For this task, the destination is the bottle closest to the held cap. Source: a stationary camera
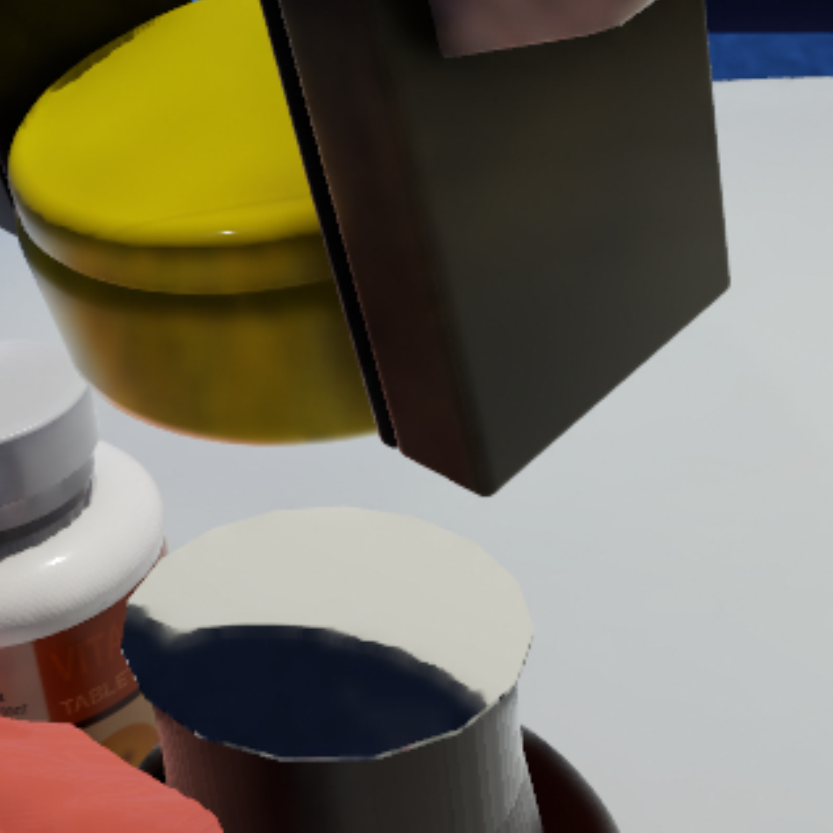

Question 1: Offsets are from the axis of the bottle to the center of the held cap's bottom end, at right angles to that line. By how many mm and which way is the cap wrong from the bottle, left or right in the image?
4.3 mm right
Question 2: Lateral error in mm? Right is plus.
4.3 mm
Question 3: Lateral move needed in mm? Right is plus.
-4.3 mm
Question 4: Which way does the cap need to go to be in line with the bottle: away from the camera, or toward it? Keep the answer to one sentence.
It needs to go away from the camera.
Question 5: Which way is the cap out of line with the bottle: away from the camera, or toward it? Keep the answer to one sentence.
It is out of line toward the camera.
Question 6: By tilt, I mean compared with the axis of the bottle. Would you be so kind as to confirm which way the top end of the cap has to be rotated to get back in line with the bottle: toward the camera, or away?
Away
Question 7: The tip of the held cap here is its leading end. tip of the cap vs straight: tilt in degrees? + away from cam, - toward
+12.3°
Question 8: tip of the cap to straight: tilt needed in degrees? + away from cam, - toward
-12.3°
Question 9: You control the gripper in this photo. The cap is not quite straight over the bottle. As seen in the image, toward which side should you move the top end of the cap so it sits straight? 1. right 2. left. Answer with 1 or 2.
1
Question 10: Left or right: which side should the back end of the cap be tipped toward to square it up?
Right
